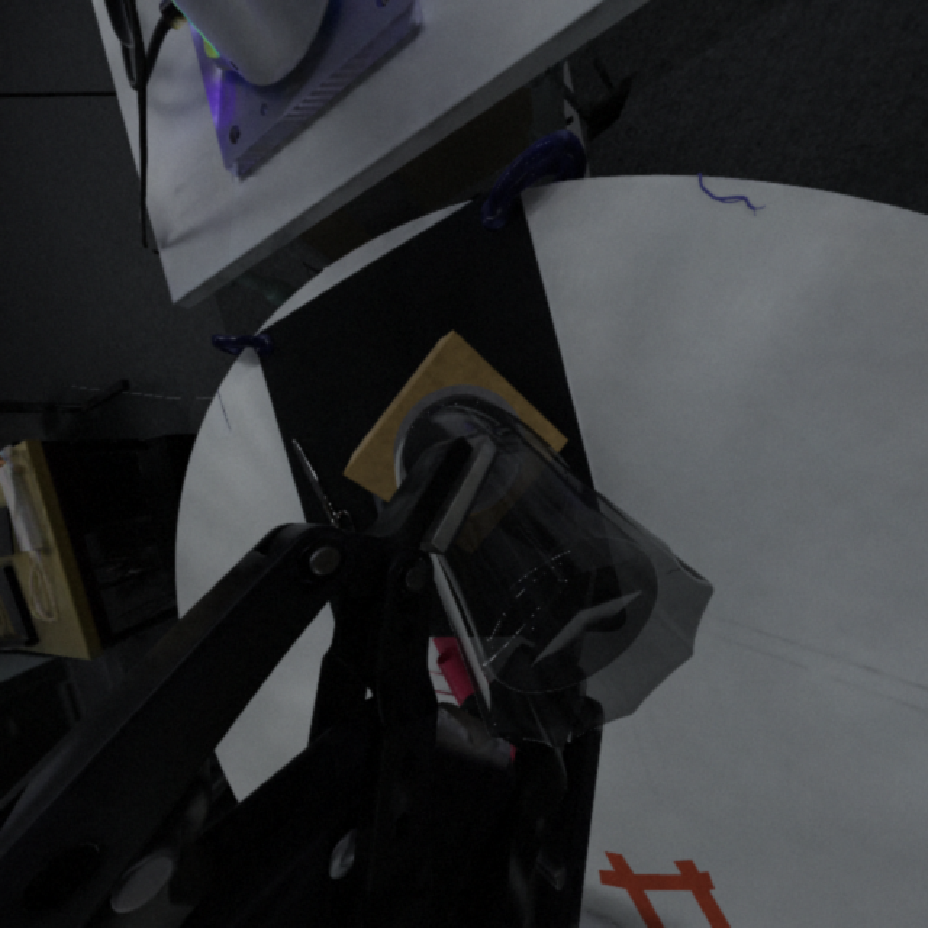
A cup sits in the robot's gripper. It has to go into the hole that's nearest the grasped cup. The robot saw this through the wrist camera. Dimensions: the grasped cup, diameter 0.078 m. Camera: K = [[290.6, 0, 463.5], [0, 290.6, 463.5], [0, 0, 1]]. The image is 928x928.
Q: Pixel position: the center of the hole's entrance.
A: (463, 454)
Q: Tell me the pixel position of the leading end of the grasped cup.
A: (462, 465)
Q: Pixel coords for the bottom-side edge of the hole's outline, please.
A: (463, 507)
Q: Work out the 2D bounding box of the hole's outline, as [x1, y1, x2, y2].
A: [403, 394, 518, 507]
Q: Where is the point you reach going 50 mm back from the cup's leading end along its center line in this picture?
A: (492, 506)
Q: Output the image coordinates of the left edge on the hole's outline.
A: (403, 458)
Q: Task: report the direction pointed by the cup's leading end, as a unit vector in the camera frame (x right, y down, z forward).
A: [-0.27, -0.36, 0.89]
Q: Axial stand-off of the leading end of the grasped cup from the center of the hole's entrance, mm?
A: Hard to tell at this size: about 12 to 33 mm. A closer look would settle it.
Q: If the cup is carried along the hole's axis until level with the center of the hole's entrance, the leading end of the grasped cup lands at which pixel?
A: (454, 453)
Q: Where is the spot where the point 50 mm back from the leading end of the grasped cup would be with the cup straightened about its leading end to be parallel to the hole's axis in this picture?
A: (487, 499)
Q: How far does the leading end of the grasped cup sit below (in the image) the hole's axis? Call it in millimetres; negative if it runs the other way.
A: -1
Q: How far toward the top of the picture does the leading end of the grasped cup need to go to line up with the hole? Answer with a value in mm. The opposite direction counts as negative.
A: -1
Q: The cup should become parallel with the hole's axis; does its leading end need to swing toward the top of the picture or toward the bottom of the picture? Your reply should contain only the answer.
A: down
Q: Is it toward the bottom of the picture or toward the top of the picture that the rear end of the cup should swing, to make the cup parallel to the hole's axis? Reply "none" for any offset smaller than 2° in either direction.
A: up
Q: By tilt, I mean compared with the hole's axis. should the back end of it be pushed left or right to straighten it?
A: left
